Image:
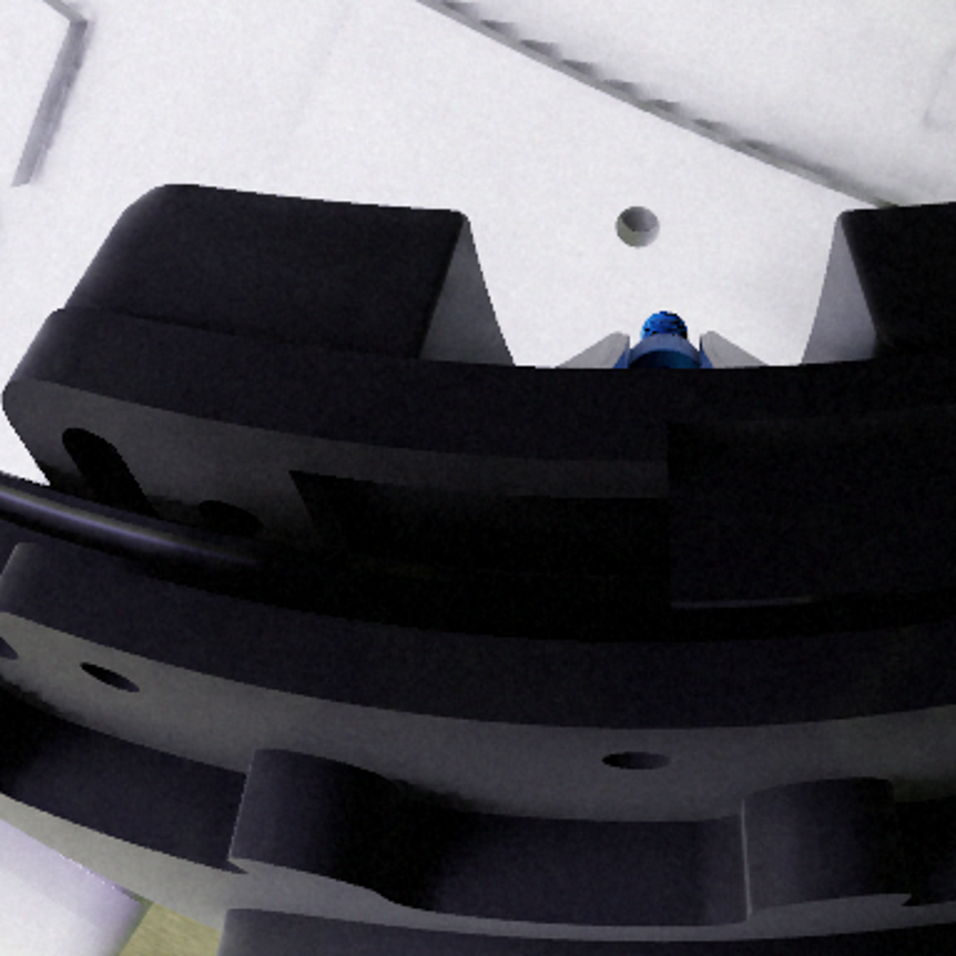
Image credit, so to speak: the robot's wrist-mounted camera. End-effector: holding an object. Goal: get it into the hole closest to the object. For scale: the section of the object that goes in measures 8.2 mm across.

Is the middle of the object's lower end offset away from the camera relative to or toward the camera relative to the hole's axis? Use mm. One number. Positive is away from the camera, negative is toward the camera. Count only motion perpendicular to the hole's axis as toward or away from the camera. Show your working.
Leading end at (664, 331), hole at (638, 227)
Gap along the axis ≈ 36.3 mm
Pushed straight in, it lands at (667, 274)
Its miss has a component of 43.3 px away from the camera
Scale that way ≈ 4.44 px/mm
Offset = 43.3 / 4.44 = 9.8 mm
Answer: 9.8
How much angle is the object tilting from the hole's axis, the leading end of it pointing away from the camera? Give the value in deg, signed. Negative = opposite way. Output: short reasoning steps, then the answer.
Leading end at (664, 331)
10 mm back along its center line: (664, 349)
If it were straight, that would be at (663, 351)
The difference has a component of 2.0 px toward the camera
At about 5.33 px/mm, that's 2.0 / 5.33 = 0.4 mm
Its rear end leans asin(0.4 / 10) = 2° that way, so its leading end points away from the camera
Answer: 2
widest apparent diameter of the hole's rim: 44 px
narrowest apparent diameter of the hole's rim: 40 px
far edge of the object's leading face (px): (662, 352)
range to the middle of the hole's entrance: 21.8 cm
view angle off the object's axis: 18 degrees
